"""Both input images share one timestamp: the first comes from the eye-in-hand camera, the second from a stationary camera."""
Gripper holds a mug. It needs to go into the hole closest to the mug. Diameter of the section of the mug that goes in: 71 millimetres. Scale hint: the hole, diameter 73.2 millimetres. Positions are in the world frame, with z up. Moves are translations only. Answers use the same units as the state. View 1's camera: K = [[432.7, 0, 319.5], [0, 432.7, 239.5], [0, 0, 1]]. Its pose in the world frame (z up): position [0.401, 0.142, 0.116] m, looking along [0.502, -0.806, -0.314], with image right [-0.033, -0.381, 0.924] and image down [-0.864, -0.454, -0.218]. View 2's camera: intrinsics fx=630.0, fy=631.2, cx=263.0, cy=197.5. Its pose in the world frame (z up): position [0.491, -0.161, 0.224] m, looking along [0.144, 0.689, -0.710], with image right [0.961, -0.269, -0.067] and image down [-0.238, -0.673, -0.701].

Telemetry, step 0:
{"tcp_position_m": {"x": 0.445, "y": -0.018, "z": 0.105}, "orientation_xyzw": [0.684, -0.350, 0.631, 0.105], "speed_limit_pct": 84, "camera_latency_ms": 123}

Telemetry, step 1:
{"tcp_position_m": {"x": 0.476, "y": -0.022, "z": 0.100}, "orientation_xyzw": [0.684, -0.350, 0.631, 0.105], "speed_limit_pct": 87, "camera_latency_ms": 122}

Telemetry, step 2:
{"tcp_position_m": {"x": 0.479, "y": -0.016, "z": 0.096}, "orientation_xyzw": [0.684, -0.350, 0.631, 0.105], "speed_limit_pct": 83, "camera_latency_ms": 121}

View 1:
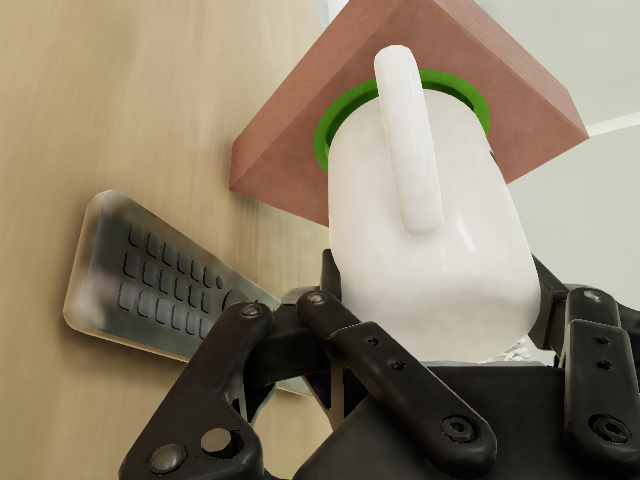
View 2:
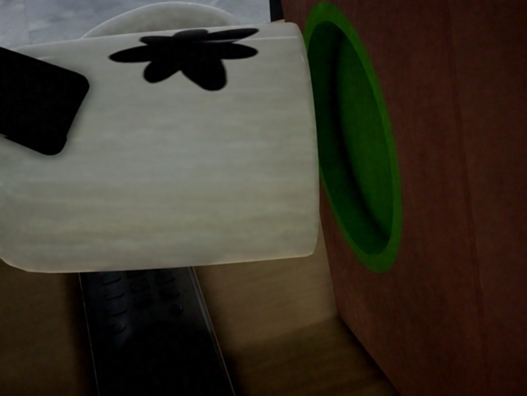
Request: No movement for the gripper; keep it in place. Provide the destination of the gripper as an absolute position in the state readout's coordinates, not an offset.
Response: {"x": 0.479, "y": -0.016, "z": 0.096}
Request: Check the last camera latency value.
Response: 121 ms
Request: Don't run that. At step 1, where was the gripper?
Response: {"x": 0.476, "y": -0.022, "z": 0.100}
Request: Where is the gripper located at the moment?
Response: {"x": 0.479, "y": -0.016, "z": 0.096}
